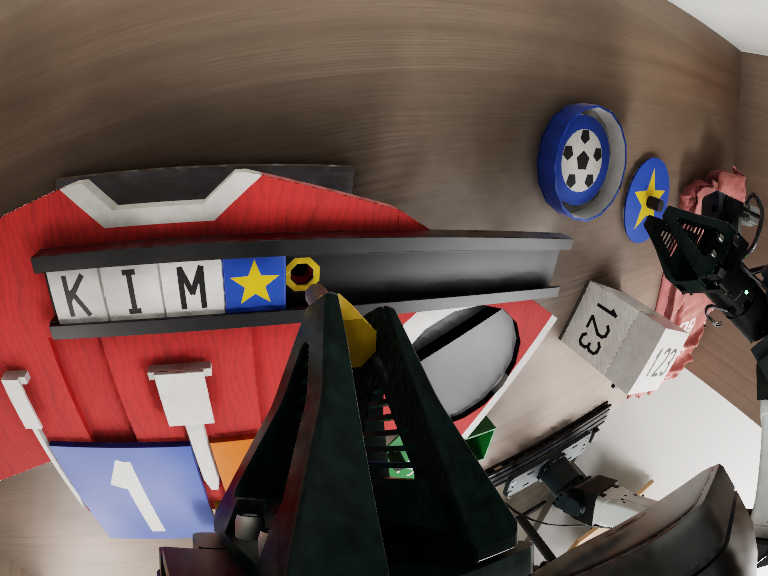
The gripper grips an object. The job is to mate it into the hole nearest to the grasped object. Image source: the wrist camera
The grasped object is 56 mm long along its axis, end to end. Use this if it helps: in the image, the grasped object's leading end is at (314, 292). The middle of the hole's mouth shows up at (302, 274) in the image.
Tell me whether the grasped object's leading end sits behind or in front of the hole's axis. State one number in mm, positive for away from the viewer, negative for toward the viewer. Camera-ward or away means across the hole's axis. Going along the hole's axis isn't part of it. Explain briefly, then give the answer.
Leading end at (314, 292), hole at (302, 274)
Gap along the axis ≈ 27.6 mm
Pushed straight in, it lands at (303, 267)
Its miss has a component of 5.9 px toward the viewer
Scale that way ≈ 1.82 px/mm
Offset = 5.9 / 1.82 = 3.2 mm
=> -3.2
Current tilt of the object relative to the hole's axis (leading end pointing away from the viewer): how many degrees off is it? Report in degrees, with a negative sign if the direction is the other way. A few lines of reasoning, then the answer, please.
If it were straight, the object would be seen about 29° from end-on
It's seen about 20° from end-on
Its back end leans 29 - 20 = 9° toward the viewer, so its leading end points away from the viewer
=> 9
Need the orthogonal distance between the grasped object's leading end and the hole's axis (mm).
3.8
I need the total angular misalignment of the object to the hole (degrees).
10
